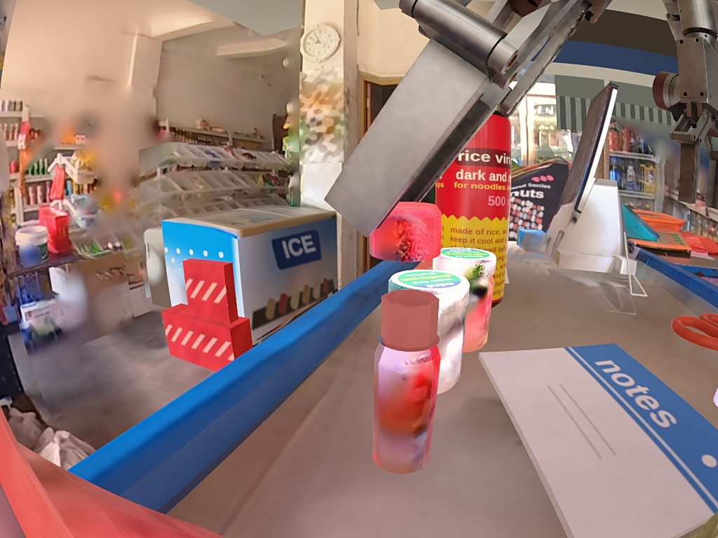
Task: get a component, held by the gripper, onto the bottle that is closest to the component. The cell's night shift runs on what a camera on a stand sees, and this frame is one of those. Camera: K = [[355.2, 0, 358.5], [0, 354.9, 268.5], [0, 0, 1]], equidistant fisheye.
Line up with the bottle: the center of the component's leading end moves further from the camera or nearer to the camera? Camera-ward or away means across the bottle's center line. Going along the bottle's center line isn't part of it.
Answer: nearer
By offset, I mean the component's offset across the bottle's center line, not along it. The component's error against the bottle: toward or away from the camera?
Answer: Away
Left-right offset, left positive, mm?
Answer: 3 mm
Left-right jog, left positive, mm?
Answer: -3 mm
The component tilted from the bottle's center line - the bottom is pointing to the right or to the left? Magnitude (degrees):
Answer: 1 degree right
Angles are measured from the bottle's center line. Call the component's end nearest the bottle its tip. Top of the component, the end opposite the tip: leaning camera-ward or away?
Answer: Camera-ward
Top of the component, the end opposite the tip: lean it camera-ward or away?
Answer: Away
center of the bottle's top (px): [410, 297]
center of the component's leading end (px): [405, 252]
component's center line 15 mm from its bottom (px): [405, 216]
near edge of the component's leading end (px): [404, 262]
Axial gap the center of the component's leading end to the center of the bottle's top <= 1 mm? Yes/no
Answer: no
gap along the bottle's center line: 18 mm
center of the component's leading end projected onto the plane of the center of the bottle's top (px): [404, 294]
